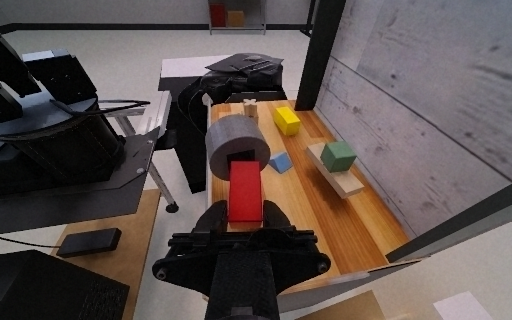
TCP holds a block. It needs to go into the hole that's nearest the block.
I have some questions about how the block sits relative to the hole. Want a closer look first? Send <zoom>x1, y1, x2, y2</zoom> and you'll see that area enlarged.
<zoom>180, 120, 310, 250</zoom>
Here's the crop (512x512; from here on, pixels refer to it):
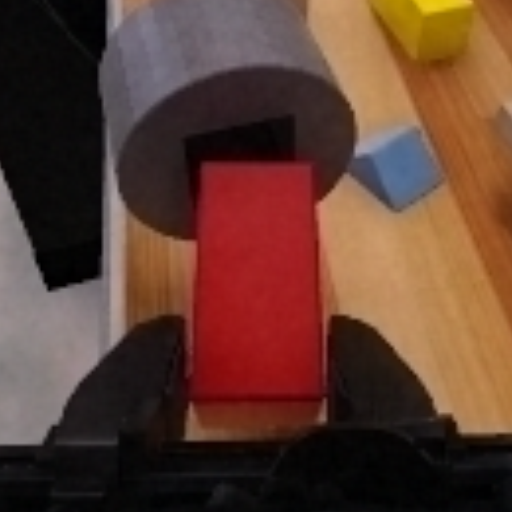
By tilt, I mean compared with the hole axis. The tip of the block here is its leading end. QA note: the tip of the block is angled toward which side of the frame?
Right
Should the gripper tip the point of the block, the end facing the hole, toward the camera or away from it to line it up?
Away from it
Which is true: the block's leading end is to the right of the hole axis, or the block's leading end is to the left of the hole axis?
right
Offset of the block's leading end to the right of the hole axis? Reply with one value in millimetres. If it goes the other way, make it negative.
1.9
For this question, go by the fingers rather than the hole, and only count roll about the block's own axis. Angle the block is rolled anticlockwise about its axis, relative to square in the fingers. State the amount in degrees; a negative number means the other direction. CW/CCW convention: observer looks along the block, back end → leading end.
0
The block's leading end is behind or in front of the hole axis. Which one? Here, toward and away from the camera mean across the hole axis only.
behind
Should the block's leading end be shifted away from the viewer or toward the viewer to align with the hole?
toward
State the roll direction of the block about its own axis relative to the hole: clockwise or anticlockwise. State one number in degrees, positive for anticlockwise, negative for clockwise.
0
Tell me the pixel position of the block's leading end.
(258, 188)
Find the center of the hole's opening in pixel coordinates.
(242, 164)
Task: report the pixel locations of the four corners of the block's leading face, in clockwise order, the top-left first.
(200, 160), (315, 160), (308, 212), (207, 213)
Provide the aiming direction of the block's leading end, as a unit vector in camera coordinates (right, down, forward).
[-0.03, -0.85, 0.53]
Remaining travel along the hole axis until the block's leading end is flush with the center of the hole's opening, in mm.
6.9 mm
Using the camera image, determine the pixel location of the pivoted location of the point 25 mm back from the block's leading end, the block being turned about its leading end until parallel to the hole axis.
(283, 260)
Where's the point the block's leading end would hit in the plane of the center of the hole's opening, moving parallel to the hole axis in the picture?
(252, 171)
